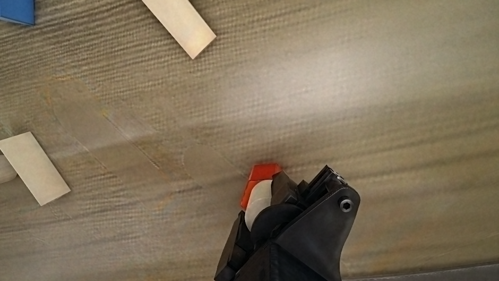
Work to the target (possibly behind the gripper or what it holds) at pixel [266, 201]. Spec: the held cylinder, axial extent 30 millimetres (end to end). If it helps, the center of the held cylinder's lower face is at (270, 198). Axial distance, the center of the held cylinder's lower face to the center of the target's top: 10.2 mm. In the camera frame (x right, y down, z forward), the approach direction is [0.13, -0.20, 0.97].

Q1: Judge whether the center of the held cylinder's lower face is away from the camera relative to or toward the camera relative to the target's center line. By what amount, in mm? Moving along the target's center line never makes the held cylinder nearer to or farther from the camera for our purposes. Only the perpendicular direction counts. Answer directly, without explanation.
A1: toward, 8.1 mm
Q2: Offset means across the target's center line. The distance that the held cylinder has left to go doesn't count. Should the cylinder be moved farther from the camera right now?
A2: Yes
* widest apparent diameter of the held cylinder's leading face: 40 px
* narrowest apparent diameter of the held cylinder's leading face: 37 px
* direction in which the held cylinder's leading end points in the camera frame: [0.12, -0.20, 0.97]
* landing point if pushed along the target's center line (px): (270, 192)
